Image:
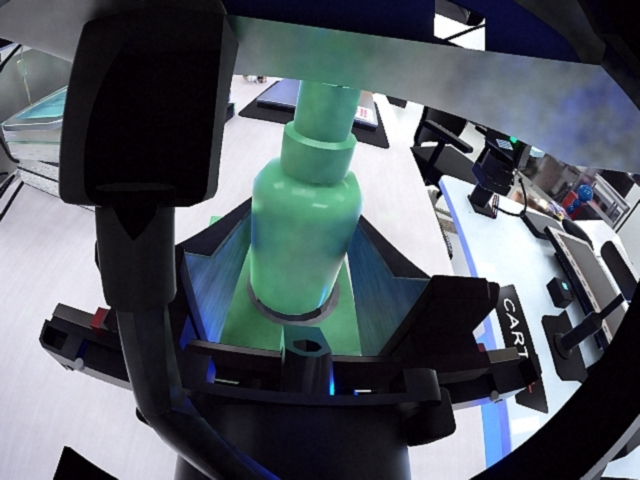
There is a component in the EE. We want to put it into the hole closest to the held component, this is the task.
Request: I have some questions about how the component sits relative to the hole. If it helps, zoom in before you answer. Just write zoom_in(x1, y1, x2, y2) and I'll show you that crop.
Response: zoom_in(90, 0, 460, 370)
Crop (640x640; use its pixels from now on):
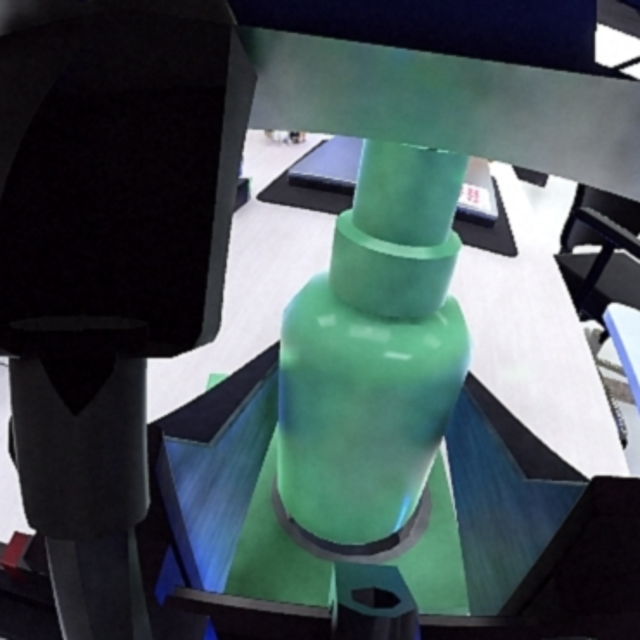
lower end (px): [348, 486]
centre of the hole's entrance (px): [352, 493]
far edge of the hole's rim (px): [363, 441]
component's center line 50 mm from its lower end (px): [369, 373]
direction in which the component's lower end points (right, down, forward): [-0.19, 0.70, 0.69]
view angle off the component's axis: 36.9 degrees
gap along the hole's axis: 0.0025 m
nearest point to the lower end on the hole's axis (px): [353, 489]
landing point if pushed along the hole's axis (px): [347, 491]

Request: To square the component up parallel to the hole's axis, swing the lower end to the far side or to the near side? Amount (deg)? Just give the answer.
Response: far side, 0.3 degrees
